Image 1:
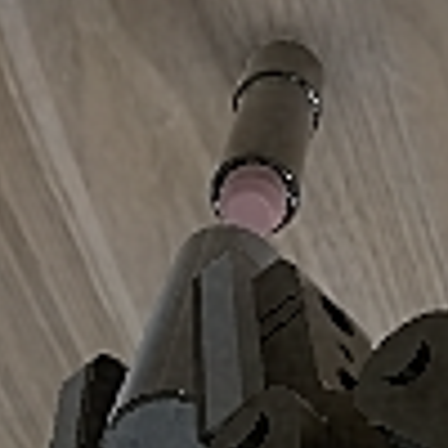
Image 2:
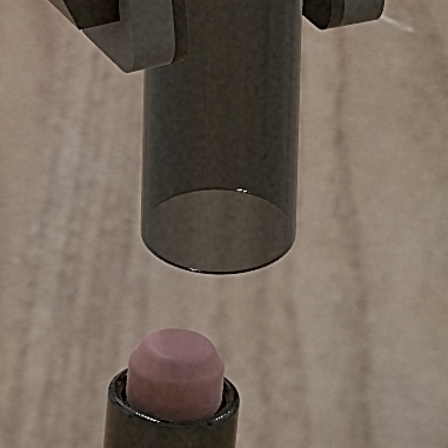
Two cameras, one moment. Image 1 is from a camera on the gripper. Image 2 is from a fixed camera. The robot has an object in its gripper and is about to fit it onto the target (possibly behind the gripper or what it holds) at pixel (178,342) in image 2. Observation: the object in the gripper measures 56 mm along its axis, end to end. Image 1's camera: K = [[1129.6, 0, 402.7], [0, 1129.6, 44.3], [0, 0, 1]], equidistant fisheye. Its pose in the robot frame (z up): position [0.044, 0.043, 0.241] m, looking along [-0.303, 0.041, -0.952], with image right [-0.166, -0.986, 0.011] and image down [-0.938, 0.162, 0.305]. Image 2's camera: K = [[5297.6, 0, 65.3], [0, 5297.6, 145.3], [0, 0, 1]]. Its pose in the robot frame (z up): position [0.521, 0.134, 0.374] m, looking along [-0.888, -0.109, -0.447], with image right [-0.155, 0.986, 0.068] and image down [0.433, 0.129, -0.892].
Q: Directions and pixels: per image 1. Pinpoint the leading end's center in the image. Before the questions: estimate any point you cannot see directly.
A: (228, 278)

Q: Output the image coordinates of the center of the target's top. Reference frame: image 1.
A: (249, 213)

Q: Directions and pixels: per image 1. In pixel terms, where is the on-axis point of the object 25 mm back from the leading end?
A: (209, 345)

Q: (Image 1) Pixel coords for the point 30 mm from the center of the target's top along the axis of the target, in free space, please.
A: (226, 304)

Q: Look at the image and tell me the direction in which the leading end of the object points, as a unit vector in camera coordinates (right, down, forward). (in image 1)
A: [-0.04, -0.19, 0.98]

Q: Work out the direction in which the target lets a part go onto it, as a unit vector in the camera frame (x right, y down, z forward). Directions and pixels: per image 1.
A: [-0.01, -0.31, 0.95]

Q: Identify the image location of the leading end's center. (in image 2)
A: (218, 231)

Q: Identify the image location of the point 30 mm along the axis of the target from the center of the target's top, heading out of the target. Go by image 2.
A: (198, 118)

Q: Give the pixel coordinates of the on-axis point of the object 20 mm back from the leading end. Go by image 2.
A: (221, 90)

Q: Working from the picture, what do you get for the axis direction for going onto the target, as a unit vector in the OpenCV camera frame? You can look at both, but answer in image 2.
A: [-0.07, 0.89, 0.45]

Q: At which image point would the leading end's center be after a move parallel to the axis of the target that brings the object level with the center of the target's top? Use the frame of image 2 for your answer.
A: (209, 327)

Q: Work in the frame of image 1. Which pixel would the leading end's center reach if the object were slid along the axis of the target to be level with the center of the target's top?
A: (238, 240)

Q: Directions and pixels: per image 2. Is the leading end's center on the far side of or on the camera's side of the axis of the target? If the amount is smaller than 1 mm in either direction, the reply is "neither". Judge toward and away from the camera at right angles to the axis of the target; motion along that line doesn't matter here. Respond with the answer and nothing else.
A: far side

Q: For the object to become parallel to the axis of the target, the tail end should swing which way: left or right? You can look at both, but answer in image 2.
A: right

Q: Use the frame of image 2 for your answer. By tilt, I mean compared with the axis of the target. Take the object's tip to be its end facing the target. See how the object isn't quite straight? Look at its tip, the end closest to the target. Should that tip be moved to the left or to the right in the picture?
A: Left

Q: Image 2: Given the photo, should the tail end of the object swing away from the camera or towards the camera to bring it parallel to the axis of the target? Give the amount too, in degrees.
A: 6 deg away

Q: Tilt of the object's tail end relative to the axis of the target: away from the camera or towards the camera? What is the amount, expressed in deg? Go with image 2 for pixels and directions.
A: 6 deg towards

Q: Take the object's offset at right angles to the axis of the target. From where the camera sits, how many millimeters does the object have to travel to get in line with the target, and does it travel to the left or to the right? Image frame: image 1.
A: 1 mm, to the right

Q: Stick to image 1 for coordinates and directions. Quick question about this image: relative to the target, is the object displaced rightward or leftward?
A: It's displaced leftward.
